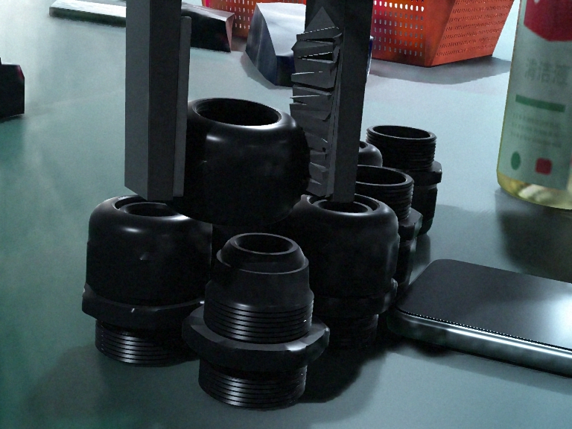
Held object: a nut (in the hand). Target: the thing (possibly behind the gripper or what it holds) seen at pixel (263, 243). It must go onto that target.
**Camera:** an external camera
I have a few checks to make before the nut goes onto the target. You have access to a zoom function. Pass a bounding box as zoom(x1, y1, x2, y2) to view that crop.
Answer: zoom(150, 50, 420, 320)
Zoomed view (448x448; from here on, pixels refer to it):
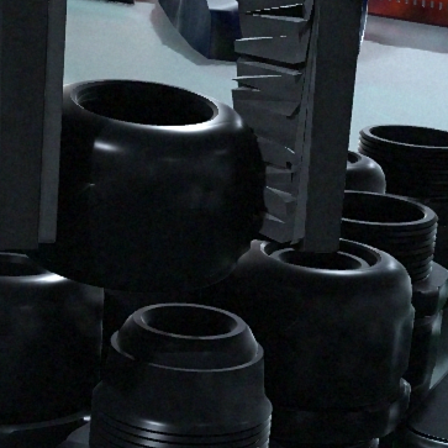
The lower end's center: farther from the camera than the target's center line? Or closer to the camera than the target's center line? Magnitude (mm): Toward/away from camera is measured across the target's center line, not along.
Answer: 4 mm closer
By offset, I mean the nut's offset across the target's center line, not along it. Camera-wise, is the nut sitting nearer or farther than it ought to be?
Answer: nearer
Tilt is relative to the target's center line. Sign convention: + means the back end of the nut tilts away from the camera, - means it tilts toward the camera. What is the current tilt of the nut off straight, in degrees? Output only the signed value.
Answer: -6
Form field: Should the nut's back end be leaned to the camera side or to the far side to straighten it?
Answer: The back end should be leaned 6° to the far side.
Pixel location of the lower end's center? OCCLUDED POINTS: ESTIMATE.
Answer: [127, 249]
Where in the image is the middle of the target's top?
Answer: [189, 320]
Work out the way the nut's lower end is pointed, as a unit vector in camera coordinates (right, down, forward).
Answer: [-0.13, 0.92, 0.37]
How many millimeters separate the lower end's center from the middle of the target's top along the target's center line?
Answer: 13 mm
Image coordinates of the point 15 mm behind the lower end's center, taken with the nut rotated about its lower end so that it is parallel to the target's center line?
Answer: [134, 164]
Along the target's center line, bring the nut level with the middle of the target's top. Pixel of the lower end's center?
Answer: [122, 321]
